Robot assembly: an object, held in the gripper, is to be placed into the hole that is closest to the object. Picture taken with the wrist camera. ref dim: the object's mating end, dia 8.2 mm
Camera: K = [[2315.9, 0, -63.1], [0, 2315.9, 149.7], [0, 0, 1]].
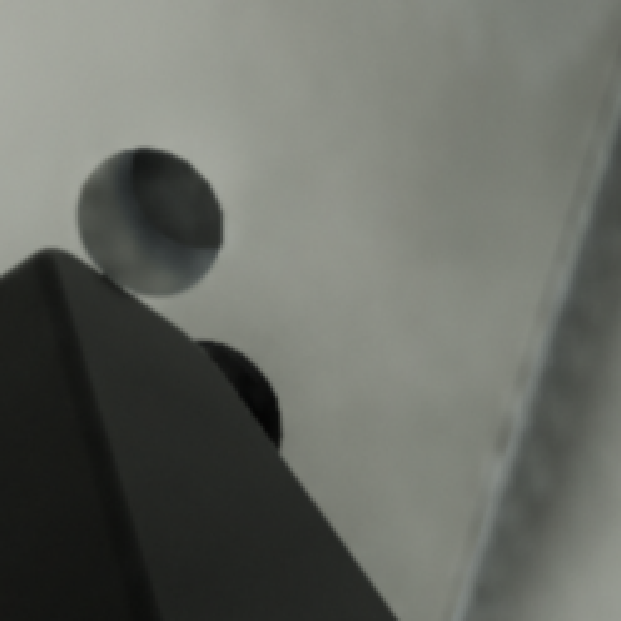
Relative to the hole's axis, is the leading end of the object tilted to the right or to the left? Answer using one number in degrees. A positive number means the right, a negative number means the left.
9
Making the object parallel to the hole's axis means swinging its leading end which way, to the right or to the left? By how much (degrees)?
9 deg left
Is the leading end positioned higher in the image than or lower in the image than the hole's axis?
lower
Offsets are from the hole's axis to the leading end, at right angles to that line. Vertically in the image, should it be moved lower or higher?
Higher
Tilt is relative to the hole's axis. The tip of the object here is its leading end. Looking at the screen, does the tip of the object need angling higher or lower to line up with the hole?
Higher
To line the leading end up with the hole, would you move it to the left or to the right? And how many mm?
9.7 mm left
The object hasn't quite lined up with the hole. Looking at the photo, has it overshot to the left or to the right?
It has overshot to the right.
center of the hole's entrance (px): [149, 223]
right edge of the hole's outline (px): [222, 232]
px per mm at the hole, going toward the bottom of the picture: 16.2
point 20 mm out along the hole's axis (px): [19, 333]
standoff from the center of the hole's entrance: 18.4 mm
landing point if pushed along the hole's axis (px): [307, 305]
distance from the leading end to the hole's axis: 10.4 mm
